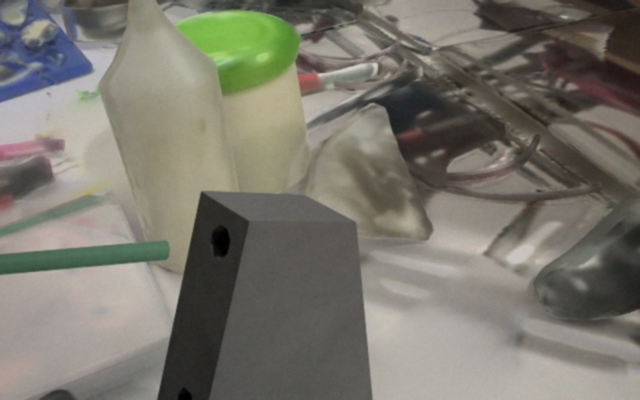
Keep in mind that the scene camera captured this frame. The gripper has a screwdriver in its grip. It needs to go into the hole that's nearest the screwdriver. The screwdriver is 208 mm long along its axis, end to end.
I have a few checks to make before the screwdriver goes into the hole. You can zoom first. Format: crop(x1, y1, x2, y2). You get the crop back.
crop(50, 120, 270, 340)
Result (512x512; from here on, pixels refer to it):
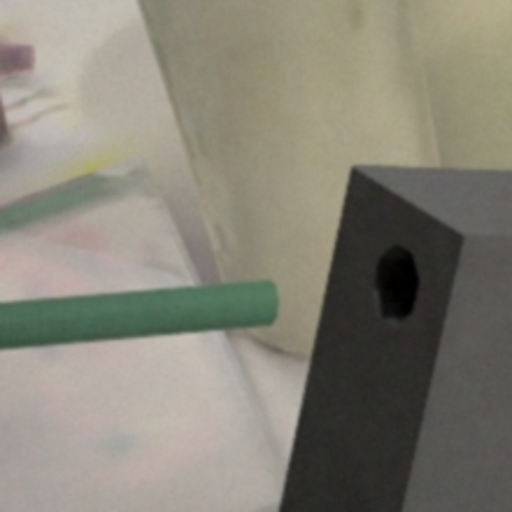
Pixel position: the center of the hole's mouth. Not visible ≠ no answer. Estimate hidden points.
(395, 286)
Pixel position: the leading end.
(272, 303)
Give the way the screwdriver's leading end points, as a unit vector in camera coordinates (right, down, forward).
[0.83, -0.04, 0.56]
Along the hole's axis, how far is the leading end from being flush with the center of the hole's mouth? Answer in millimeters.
16.9 mm
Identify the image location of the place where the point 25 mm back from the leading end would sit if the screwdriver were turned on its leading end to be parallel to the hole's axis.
(65, 307)
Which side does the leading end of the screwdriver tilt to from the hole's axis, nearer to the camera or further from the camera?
nearer
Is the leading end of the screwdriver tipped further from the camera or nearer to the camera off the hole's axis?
nearer
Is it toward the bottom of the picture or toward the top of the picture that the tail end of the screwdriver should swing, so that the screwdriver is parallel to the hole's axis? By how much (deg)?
up, 3.3°
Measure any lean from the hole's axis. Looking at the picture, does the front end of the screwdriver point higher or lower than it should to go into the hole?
higher
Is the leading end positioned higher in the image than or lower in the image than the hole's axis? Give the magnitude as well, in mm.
lower, 1.7 mm
